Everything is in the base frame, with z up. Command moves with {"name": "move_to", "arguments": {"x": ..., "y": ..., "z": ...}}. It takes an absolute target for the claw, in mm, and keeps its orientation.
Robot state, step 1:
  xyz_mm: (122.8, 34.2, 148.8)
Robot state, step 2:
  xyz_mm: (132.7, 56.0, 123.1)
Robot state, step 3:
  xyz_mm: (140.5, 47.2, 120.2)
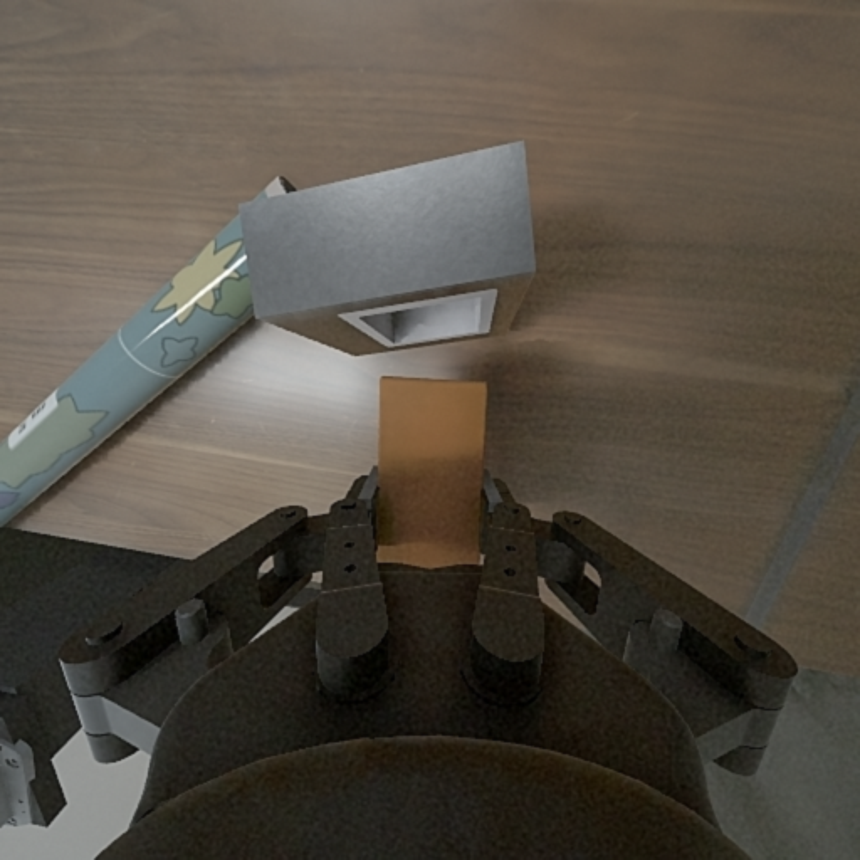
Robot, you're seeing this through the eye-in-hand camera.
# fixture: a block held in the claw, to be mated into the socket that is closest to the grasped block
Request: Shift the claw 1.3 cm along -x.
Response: {"name": "move_to", "arguments": {"x": 127.5, "y": 47.2, "z": 120.2}}
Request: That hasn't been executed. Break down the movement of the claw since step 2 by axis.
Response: (7.8, -8.8, -2.9)
